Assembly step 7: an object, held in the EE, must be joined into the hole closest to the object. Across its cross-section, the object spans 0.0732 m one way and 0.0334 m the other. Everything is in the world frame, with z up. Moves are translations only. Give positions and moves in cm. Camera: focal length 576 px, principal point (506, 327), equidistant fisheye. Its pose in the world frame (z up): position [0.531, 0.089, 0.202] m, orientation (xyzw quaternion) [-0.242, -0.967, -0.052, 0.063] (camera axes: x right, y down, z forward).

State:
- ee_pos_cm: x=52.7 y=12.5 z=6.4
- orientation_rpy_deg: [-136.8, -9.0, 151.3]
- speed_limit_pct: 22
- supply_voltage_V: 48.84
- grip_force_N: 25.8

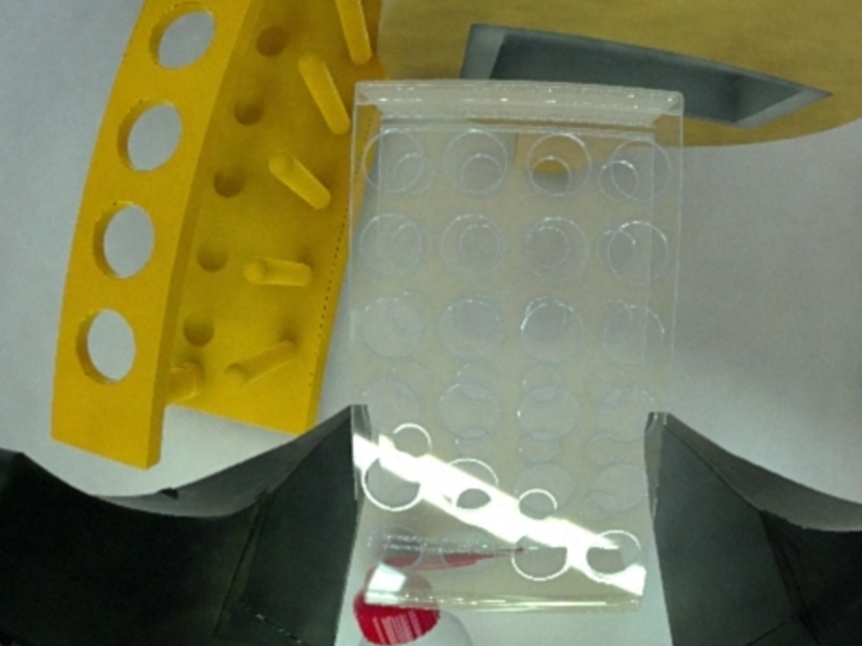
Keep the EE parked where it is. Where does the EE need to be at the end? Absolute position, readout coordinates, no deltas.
x=52.7 y=12.5 z=6.4
